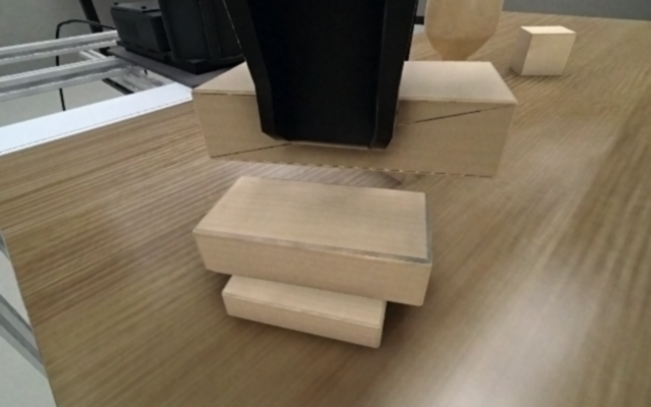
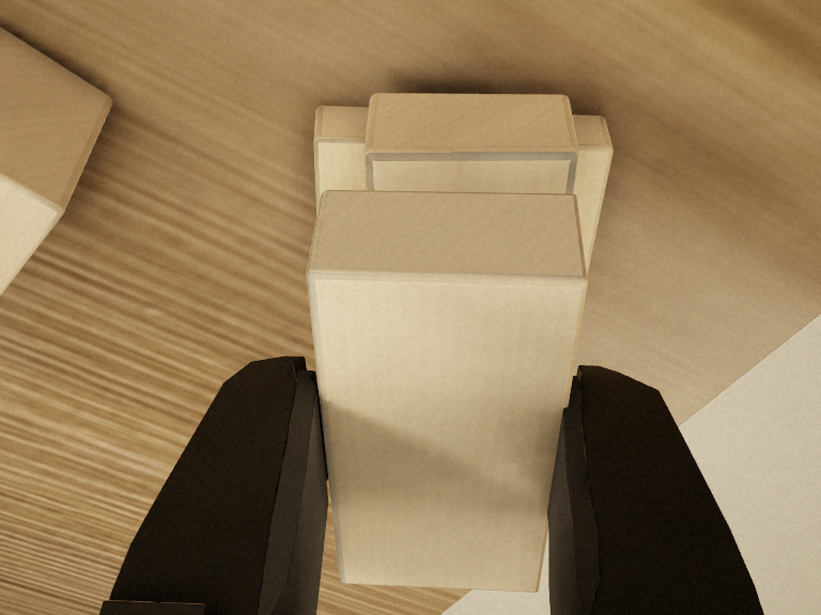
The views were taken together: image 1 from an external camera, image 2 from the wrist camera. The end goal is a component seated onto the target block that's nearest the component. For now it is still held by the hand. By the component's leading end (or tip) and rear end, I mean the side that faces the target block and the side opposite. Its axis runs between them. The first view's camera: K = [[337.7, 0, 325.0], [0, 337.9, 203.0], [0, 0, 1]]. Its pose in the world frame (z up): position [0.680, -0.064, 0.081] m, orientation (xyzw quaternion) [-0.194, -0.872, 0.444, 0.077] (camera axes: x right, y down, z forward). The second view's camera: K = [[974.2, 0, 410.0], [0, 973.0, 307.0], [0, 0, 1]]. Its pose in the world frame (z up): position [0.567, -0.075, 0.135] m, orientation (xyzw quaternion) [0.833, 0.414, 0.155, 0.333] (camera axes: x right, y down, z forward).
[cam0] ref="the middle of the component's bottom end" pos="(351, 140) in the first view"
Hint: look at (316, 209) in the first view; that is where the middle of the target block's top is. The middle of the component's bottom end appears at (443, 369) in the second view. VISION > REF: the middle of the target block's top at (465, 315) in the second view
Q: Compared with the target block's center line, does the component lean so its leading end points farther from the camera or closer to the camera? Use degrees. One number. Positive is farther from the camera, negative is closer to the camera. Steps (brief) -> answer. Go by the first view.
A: If it were straight, the component would be seen about 64° from end-on
It's seen about 65° from end-on
Its rear end leans 65 - 64 = 1° farther from the camera, so its leading end points closer to the camera
Final answer: -1

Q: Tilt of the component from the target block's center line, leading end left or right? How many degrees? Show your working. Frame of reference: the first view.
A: Leading end at (351, 140)
10 mm back along its center line: (350, 99)
If it were straight, that would be at (351, 99)
The difference has a component of 0.4 px left
At about 4.46 px/mm, that's 0.4 / 4.46 = 0.1 mm
Its rear end leans asin(0.1 / 10) = 1° that way, so its leading end points right
Final answer: 1° right

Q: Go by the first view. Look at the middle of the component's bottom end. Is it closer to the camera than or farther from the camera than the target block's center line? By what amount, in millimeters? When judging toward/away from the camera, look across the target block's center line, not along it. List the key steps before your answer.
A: The first view: leading end at (351, 140), target block at (316, 209)
The second view: leading end at (443, 369), target block at (465, 315)
Let g be the gap along the axis, d the offset away from the first view's camera, and s the offset to the right in the first view
s ≈ 9.4 mm
In the first view it looks 16.2 mm out along the axis: 0.79 g + 0.61 d - 0.04 s = 16.2
In the second view it looks -3.1 mm across the axis (right is positive): -0.99 d - 0.17 s = -3.1
Solving: g = 19.8 mm, d = 1.5 mm
Final answer: 1.5 mm farther
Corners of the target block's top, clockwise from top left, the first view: (237, 172), (430, 190), (433, 264), (188, 231)
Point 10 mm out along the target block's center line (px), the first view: (314, 178)
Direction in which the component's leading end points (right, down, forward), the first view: [0.05, 0.81, 0.58]
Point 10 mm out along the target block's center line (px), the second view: (466, 362)
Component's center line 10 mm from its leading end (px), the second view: (443, 427)
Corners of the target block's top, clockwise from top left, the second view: (361, 151), (581, 151), (544, 440), (377, 439)
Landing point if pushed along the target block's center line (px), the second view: (443, 273)
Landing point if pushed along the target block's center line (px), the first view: (350, 205)

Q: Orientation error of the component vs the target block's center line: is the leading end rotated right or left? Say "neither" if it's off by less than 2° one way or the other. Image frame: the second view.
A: neither

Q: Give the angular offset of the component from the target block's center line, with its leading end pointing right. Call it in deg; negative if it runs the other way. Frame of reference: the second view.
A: 1

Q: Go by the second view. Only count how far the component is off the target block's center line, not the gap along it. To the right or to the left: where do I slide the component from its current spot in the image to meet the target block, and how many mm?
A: To the right, 3.3 mm

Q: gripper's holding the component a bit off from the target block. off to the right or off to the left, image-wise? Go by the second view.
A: to the left
